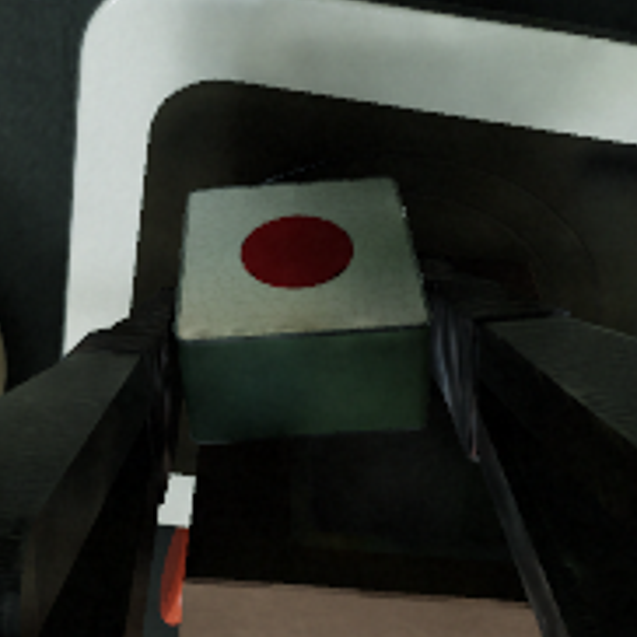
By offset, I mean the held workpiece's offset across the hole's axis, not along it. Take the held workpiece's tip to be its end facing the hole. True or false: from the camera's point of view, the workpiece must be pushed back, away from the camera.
False

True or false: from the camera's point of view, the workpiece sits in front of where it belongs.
False

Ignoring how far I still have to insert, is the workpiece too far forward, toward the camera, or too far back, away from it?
It's too far back.

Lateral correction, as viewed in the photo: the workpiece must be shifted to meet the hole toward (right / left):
Right

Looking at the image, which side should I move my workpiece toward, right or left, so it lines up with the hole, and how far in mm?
Right, 22.0 mm

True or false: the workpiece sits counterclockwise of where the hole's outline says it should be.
True.

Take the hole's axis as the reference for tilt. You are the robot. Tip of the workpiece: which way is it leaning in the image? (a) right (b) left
a
